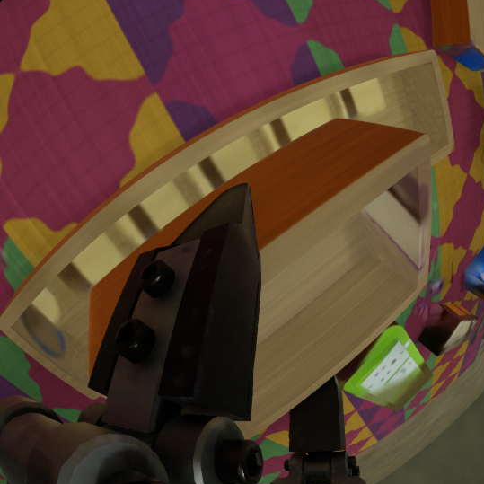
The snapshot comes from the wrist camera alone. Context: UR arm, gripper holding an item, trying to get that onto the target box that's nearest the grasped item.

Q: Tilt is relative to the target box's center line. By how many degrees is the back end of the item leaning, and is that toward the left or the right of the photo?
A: 6.9°, toward the right.
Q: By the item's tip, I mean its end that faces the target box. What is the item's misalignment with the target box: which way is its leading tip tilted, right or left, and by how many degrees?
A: Left, 6.9 degrees
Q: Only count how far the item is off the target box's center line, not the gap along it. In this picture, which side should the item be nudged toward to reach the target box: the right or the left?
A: It should be nudged toward the right.
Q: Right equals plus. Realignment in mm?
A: 8.0 mm
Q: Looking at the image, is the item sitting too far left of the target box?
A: Yes
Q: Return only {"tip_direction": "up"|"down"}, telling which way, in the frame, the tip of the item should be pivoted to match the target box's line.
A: {"tip_direction": "down"}
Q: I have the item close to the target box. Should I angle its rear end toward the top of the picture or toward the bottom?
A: Top
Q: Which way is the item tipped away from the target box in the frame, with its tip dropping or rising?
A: rising
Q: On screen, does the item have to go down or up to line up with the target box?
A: Up
